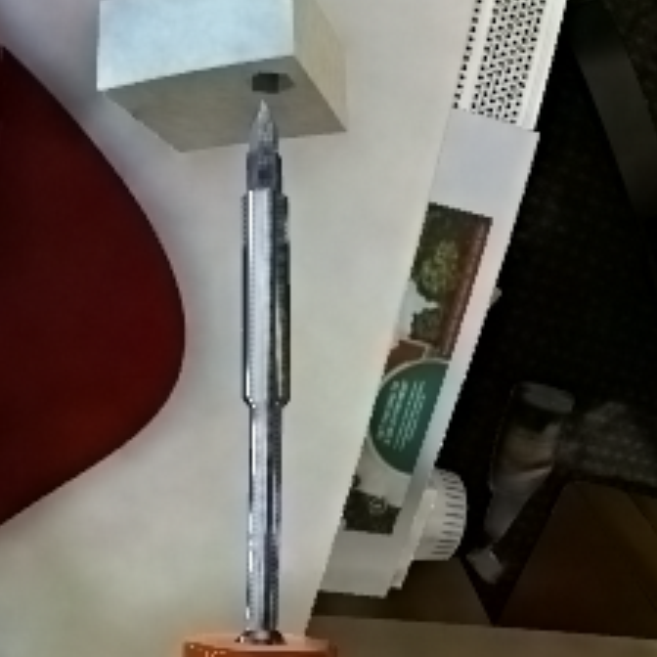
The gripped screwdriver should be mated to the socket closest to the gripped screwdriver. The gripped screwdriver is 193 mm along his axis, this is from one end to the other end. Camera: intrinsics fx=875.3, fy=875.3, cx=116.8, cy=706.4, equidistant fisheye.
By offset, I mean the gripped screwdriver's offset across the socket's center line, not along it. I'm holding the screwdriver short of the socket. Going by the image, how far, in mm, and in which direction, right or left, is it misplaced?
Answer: 1.5 mm, left
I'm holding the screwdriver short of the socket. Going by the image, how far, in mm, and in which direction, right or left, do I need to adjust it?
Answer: 1.5 mm, right
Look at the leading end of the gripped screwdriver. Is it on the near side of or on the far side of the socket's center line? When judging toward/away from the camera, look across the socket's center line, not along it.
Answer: near side
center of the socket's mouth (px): x=269, y=83
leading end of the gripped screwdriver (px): x=262, y=102
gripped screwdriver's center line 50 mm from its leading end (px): x=266, y=337
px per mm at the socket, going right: 5.0
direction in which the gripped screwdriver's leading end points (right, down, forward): [0.01, -0.98, -0.21]
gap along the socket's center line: 5.8 mm
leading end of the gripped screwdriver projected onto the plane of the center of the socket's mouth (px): x=261, y=78
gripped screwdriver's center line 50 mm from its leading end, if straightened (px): x=263, y=337
